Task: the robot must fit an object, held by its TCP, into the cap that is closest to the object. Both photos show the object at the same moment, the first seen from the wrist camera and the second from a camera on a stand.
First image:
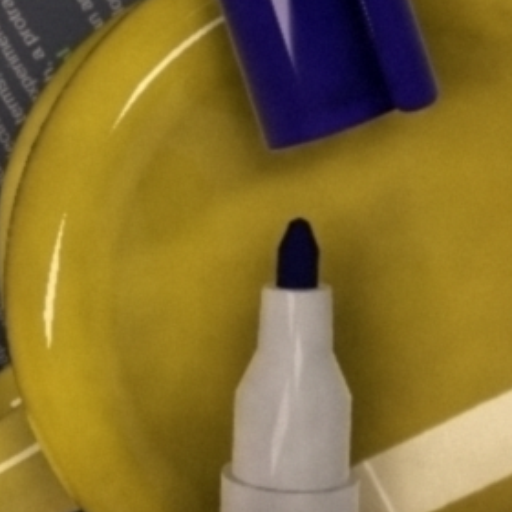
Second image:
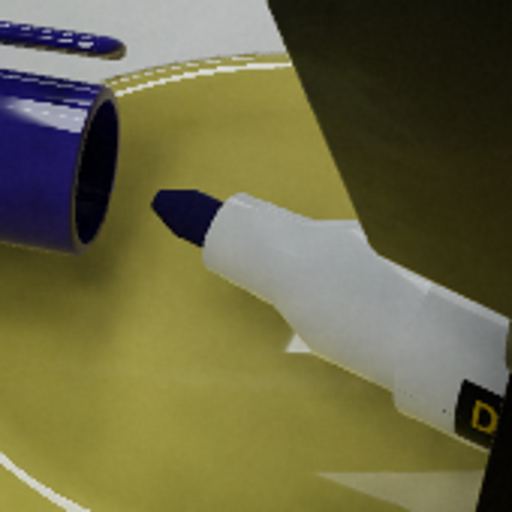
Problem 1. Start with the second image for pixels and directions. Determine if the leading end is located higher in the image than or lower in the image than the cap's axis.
Lower
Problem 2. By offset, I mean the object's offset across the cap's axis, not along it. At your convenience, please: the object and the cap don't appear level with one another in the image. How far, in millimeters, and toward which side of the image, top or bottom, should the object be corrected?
Toward the top, 1 mm
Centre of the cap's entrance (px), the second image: [96, 172]
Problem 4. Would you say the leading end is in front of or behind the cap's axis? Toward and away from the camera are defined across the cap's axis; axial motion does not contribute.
In front
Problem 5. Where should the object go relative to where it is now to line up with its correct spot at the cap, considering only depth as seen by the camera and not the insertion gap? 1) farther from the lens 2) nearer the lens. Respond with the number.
1
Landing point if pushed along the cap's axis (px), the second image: [71, 183]
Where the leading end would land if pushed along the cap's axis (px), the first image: [278, 152]
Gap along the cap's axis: 7 mm
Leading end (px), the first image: [299, 216]
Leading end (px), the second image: [153, 197]
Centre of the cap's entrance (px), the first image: [338, 127]
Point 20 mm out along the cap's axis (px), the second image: [314, 209]
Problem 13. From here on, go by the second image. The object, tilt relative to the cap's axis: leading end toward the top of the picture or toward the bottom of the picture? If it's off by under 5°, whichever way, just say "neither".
Up
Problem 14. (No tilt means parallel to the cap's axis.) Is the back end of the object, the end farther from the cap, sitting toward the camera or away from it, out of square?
Toward the camera
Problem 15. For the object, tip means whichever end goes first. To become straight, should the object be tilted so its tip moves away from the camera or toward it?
It should be tilted so its tip moves toward the camera.
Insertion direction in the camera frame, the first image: [-0.35, -0.93, -0.15]
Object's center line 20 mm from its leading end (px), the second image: [351, 289]
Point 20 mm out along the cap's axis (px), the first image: [393, 299]
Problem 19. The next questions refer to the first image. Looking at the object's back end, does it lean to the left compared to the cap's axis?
Yes
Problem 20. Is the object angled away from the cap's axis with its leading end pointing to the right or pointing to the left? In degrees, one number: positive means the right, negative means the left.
20
